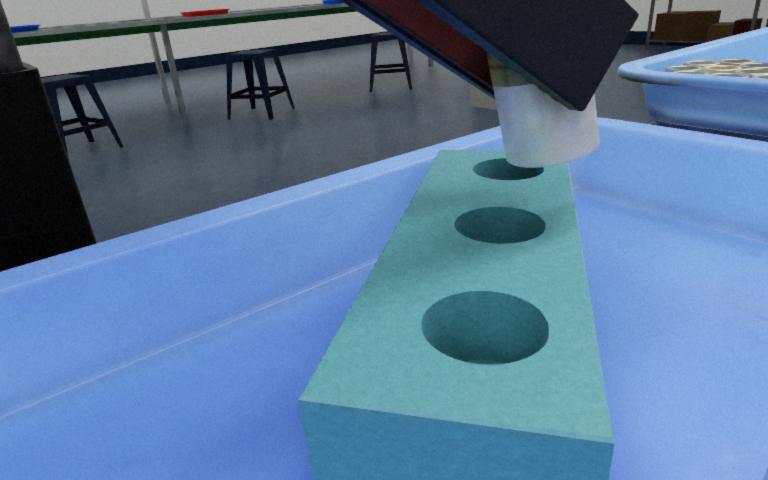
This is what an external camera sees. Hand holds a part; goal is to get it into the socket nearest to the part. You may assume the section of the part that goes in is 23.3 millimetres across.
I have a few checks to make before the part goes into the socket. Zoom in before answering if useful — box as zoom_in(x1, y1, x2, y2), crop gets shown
zoom_in(370, 20, 710, 360)
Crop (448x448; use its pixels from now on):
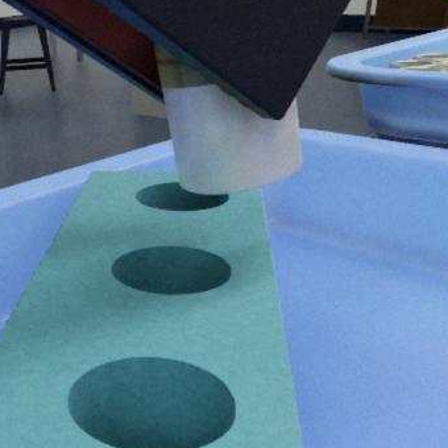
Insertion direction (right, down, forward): [0.07, 0.90, 0.43]
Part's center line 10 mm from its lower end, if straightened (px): (243, 121)
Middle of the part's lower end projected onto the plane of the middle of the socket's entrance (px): (233, 256)
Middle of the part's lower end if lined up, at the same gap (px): (173, 183)
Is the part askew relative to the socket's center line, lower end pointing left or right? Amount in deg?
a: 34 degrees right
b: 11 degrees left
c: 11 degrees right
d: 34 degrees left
c
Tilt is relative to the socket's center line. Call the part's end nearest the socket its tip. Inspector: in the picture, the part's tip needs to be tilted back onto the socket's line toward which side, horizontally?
Left
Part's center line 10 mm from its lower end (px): (232, 123)
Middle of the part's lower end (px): (240, 172)
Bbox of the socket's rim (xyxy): [111, 246, 231, 294]
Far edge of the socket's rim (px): (174, 246)
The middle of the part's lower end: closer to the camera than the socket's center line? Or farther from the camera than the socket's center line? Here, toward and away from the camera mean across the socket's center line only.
Farther
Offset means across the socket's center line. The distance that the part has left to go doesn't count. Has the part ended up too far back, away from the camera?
Yes
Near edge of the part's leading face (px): (241, 192)
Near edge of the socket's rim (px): (167, 294)
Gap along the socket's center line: 18 mm
